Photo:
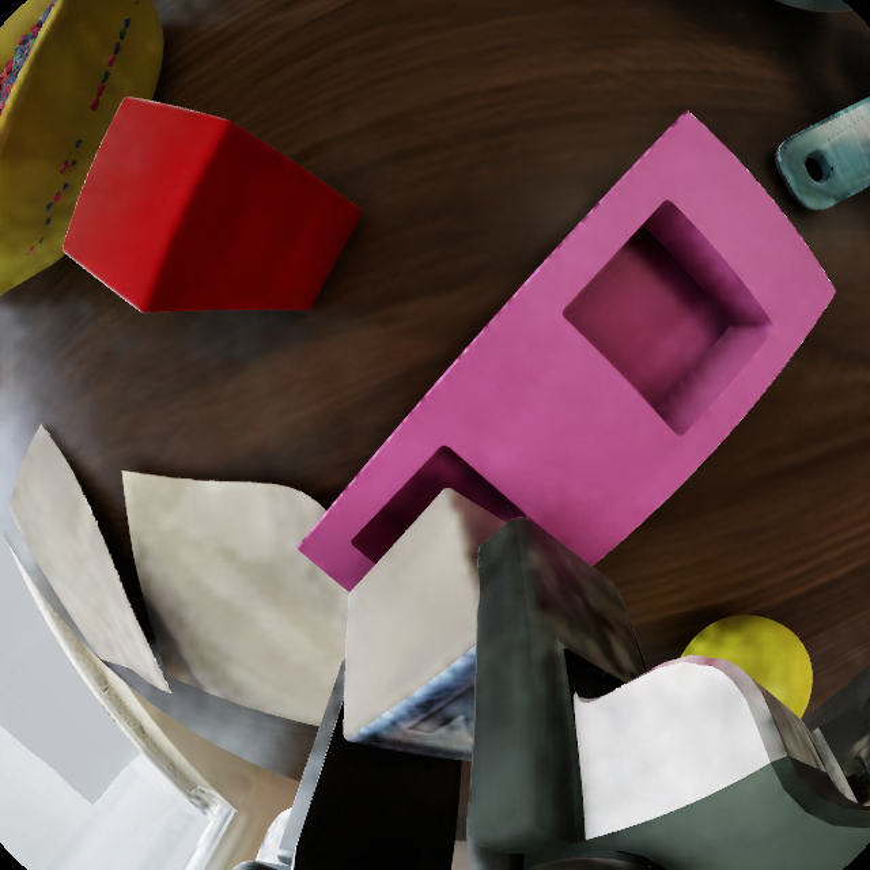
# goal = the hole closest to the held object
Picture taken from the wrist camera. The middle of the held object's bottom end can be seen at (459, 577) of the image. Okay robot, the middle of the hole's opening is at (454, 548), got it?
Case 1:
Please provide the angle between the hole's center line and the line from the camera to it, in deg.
32°
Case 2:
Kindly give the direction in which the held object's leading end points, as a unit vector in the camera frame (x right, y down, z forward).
[-0.14, -0.39, 0.91]
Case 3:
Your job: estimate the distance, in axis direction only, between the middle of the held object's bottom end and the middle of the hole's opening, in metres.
0.0071 m
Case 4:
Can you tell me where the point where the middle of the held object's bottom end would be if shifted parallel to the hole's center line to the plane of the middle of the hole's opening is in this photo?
(463, 556)
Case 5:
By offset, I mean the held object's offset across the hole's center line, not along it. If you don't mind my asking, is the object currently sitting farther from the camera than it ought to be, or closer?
farther
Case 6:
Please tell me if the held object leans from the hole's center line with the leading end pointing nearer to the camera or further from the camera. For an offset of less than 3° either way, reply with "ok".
nearer
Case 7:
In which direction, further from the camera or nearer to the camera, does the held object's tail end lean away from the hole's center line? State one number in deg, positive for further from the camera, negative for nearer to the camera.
6
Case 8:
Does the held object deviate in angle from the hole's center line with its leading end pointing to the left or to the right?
left
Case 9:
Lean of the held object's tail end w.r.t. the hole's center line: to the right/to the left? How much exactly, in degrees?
right, 18°
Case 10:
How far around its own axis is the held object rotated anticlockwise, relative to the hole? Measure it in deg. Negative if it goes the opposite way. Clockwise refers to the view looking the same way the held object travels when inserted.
2
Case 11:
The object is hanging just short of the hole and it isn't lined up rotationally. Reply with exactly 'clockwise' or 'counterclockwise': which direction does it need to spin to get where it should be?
clockwise
